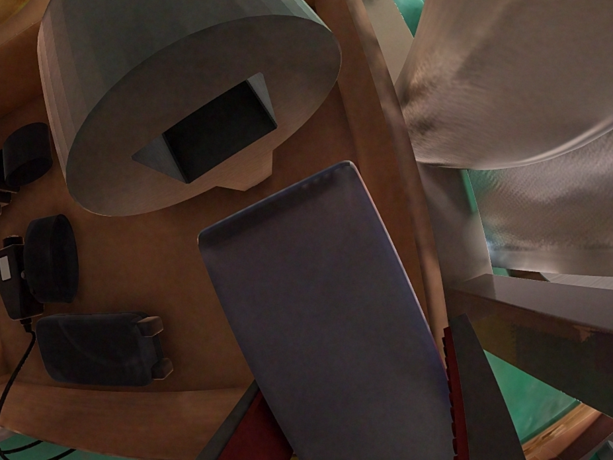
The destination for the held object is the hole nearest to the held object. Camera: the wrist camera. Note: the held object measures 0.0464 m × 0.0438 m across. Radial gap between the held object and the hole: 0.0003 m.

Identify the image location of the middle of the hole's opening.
(215, 138)
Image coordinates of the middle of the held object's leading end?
(288, 206)
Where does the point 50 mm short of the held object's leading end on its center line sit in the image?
(355, 355)
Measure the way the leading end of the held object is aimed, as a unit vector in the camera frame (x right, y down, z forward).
[-0.40, -0.90, 0.19]
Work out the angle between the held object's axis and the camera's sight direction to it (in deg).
78.4 deg
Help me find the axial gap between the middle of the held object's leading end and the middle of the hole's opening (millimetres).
33 mm
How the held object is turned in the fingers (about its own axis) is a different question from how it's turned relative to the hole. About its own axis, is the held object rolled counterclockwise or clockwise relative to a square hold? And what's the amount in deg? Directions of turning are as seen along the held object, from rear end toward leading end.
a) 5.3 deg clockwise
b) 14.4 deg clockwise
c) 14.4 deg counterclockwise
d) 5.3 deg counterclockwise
b
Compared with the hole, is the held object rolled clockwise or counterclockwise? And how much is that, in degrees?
counterclockwise, 8.0 deg
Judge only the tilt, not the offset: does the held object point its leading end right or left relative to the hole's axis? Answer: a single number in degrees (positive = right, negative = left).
8.1
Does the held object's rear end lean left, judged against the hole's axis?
yes
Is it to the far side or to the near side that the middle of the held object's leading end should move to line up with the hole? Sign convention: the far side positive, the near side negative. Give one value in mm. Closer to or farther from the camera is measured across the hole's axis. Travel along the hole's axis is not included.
4
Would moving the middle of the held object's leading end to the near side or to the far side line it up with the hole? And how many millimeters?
far side, 4 mm
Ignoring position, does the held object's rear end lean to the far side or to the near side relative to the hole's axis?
near side
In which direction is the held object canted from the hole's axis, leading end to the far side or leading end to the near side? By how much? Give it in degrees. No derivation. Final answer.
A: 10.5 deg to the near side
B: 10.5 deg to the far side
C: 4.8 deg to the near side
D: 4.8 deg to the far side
D
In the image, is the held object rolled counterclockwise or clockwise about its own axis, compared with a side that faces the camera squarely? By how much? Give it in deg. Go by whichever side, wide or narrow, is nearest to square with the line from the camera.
counterclockwise, 9.6 deg
